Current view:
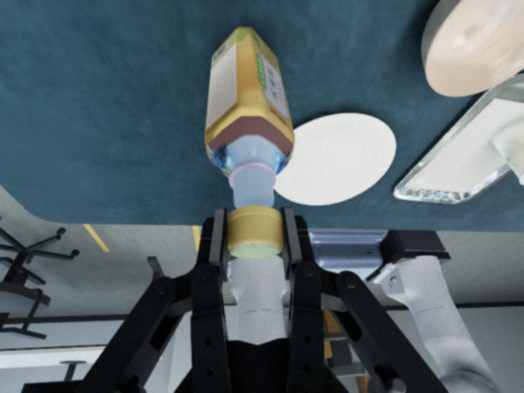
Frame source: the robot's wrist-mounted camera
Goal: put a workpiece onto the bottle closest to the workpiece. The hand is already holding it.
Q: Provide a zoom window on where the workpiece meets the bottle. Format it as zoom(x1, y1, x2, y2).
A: zoom(190, 130, 310, 250)
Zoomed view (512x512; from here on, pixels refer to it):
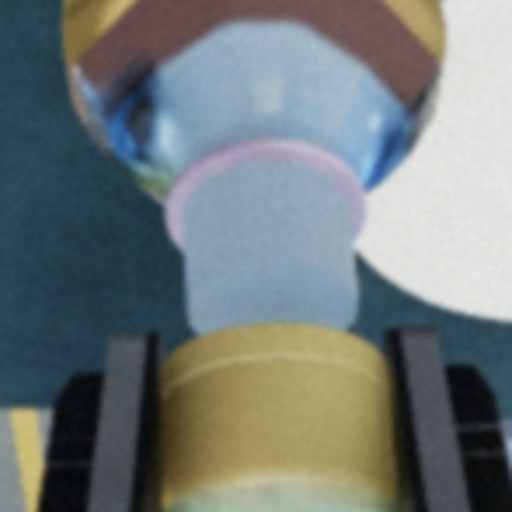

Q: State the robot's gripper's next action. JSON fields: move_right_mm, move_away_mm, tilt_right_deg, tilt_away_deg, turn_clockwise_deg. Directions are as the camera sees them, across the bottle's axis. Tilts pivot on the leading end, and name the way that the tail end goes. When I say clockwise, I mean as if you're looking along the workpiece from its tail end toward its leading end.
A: {"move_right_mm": 0.4, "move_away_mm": 9.2, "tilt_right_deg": 1, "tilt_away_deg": -8, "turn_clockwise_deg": 0}

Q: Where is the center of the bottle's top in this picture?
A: (272, 311)

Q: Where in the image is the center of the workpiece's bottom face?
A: (273, 374)

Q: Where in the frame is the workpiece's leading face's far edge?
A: (276, 419)

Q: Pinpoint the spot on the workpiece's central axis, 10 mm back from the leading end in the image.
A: (276, 441)

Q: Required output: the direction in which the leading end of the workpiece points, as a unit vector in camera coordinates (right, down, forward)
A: [-0.05, -0.87, 0.50]

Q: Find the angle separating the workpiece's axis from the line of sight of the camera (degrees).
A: 65°

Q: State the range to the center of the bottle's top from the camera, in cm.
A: 17.2 cm

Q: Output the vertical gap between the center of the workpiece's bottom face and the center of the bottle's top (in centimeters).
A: 1.77 cm

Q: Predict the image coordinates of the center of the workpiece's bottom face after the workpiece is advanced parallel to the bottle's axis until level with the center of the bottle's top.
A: (268, 275)

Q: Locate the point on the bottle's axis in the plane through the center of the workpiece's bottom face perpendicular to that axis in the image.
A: (277, 408)
